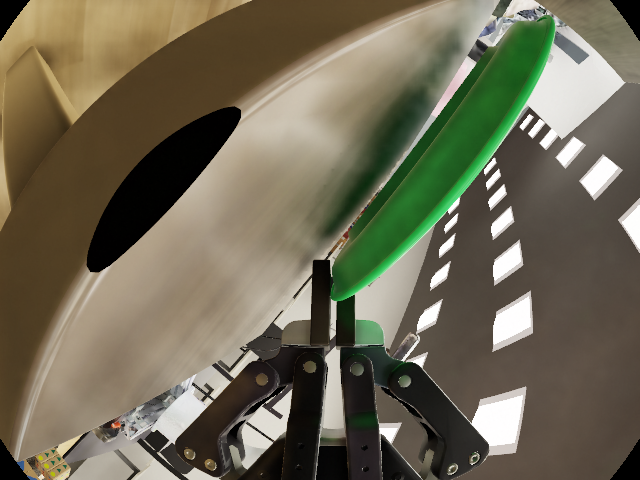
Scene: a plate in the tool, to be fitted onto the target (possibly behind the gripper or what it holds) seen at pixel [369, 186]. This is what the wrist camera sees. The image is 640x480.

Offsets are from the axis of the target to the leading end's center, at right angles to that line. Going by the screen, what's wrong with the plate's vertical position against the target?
It's high
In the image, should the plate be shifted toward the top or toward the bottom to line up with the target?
Toward the bottom
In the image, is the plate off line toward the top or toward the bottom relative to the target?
Toward the top
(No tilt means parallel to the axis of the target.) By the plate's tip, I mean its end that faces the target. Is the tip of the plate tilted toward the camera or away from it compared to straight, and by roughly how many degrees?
Toward the camera, 2°
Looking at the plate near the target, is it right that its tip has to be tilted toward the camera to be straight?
No
